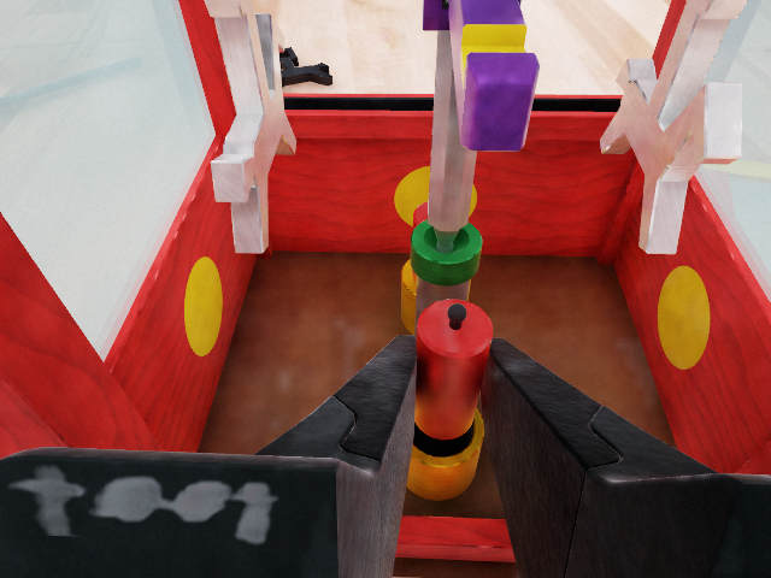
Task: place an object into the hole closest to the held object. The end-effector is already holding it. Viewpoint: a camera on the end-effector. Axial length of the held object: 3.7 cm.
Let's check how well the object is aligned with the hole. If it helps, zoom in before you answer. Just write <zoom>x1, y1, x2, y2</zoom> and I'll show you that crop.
<zoom>290, 250, 530, 490</zoom>
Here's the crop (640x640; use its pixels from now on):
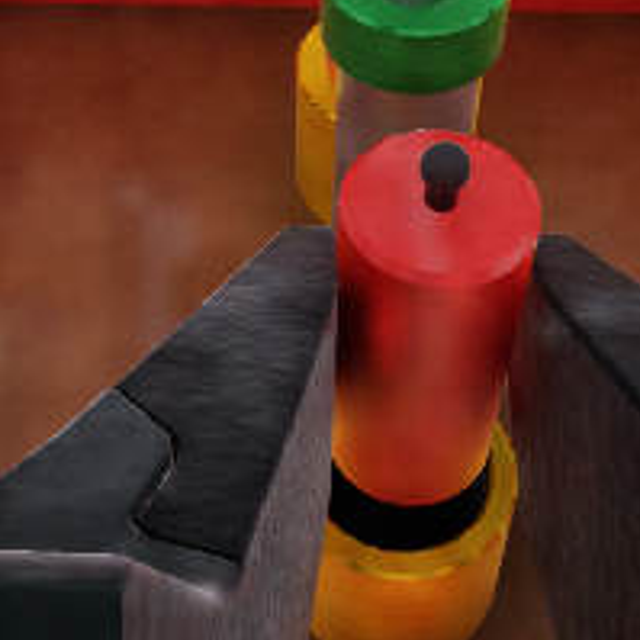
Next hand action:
Move the object 2.6 mm to the near side. Then push it straight in.
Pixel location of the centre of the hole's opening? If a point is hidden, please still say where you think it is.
[399, 465]
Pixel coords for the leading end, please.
[406, 434]
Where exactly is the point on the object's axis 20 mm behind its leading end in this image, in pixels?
[426, 299]
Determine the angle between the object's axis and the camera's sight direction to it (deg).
30
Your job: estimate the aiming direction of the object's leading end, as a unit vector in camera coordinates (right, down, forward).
[0.01, 0.68, 0.74]
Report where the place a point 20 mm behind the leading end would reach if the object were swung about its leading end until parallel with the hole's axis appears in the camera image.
[422, 297]
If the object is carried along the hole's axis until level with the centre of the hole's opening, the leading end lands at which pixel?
[406, 439]
